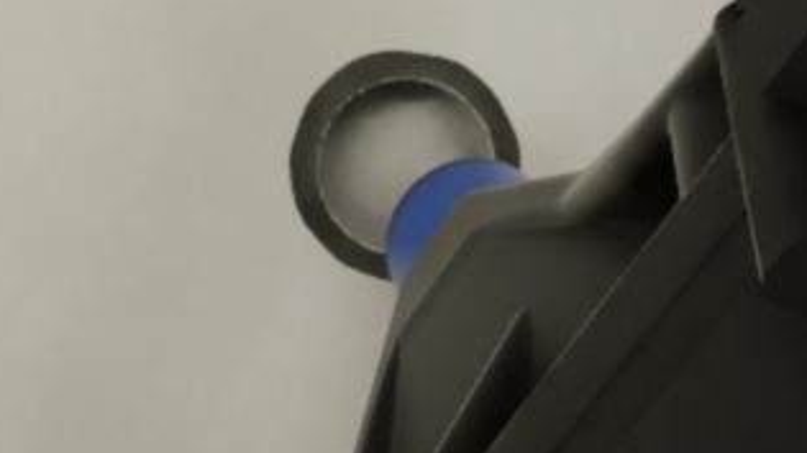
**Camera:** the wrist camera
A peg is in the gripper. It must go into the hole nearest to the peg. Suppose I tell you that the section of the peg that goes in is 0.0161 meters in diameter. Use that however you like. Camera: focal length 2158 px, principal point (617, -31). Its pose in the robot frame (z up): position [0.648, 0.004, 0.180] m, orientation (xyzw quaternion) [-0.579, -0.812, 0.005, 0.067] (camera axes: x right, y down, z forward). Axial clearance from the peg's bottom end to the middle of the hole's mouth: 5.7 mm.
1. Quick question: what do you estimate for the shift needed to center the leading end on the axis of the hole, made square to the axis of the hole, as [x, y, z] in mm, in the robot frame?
[-4.6, -7.8, 0.0]
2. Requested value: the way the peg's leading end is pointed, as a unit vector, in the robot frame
[-0.15, -0.26, -0.95]
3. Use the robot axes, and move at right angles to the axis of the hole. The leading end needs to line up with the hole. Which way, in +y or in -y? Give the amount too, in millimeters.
-y, 7.8 mm
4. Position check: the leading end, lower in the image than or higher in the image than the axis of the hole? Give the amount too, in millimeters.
lower, 6.9 mm
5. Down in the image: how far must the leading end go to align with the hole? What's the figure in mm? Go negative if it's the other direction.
-6.9
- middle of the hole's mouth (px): (406, 166)
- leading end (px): (469, 240)
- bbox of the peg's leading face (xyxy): [384, 156, 552, 324]
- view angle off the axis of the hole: 0.4°
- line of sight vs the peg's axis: 20.5°
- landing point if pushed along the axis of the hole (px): (467, 238)
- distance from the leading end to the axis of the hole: 9.1 mm
